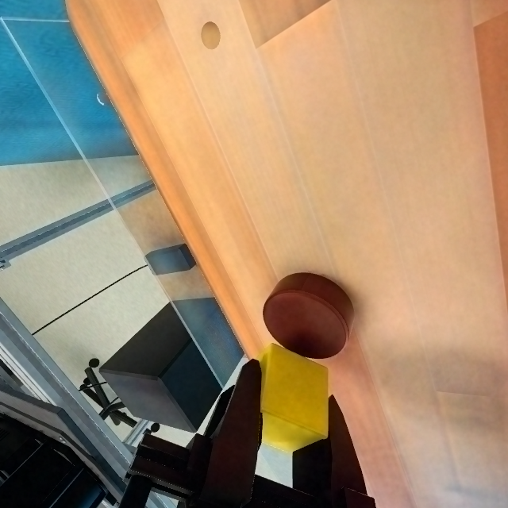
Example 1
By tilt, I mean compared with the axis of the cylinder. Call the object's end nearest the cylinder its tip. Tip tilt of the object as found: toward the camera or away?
As found, the tip is tilted 3.5° toward the camera.
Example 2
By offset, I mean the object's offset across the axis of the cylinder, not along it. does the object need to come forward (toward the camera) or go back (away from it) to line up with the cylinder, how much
forward, 17 mm
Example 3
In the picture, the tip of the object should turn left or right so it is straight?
right
